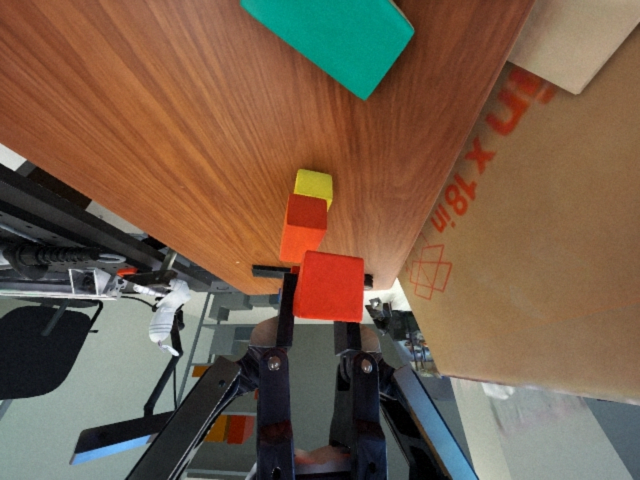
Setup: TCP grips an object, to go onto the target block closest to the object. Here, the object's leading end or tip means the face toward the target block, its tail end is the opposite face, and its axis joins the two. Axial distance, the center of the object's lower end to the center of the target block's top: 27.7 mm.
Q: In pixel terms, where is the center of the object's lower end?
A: (320, 263)
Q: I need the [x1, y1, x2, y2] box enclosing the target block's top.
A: [278, 224, 328, 264]
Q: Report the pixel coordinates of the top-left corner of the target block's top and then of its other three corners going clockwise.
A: (285, 224), (328, 231), (310, 264), (278, 261)
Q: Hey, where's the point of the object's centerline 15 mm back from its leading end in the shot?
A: (318, 289)
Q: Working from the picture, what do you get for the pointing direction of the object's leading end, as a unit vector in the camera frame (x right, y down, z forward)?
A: [0.08, -0.95, 0.29]
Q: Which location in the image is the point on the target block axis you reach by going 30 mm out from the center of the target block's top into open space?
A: (297, 284)
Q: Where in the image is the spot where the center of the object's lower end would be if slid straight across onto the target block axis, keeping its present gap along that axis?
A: (297, 281)
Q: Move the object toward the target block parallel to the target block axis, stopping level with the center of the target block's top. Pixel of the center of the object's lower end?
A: (321, 225)
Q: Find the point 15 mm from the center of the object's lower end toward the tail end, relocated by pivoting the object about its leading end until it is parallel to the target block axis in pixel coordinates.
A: (320, 287)
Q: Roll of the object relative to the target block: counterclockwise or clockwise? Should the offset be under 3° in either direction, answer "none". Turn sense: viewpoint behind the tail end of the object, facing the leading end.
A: none
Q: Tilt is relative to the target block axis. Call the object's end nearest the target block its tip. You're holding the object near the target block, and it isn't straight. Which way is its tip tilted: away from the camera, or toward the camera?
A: toward
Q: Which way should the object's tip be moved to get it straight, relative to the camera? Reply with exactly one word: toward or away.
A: away
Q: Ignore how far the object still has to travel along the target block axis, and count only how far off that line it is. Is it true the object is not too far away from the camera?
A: Yes
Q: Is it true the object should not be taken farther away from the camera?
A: No
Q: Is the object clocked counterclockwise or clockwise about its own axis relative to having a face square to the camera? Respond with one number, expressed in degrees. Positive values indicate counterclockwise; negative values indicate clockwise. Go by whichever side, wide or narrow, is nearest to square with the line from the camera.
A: -13
